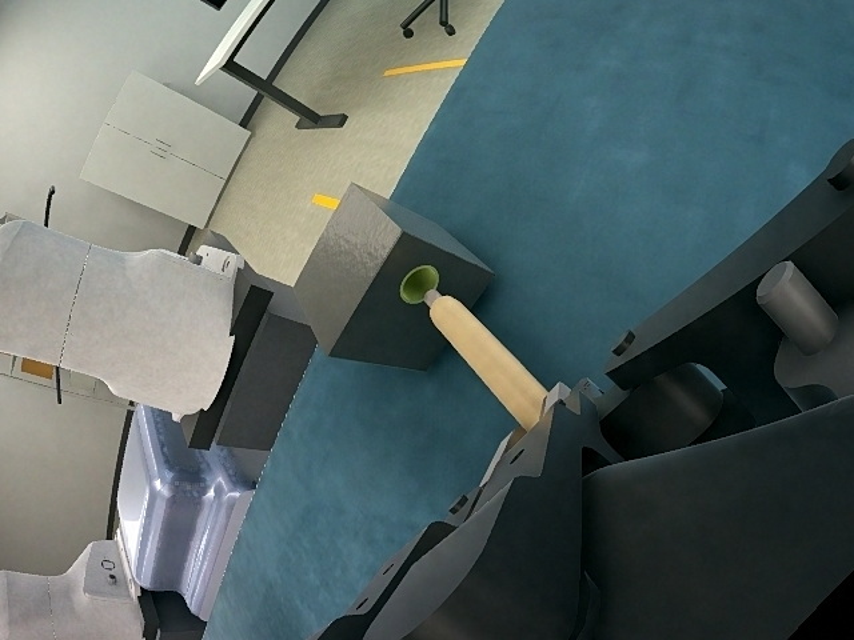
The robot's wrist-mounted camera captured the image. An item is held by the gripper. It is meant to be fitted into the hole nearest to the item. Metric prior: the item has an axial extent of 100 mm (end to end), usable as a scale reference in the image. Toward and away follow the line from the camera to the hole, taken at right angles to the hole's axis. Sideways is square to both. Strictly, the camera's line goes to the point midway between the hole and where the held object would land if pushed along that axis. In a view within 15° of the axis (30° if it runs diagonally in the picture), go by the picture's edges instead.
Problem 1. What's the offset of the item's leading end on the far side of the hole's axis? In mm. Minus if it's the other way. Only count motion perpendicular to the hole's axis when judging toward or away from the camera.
-2

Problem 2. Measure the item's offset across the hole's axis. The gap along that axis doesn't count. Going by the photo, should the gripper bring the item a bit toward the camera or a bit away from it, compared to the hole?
A bit away from the camera, 2 mm.

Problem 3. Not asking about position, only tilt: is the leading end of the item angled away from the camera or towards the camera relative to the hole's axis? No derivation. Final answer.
Towards

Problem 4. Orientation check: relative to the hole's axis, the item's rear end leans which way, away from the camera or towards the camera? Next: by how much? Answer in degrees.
Away, 4 degrees
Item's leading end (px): (429, 294)
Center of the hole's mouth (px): (420, 285)
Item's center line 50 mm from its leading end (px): (513, 386)
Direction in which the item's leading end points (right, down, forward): [-0.53, -0.61, 0.59]
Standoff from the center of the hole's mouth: 9 mm
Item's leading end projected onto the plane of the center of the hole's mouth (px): (417, 281)
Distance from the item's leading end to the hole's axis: 2 mm
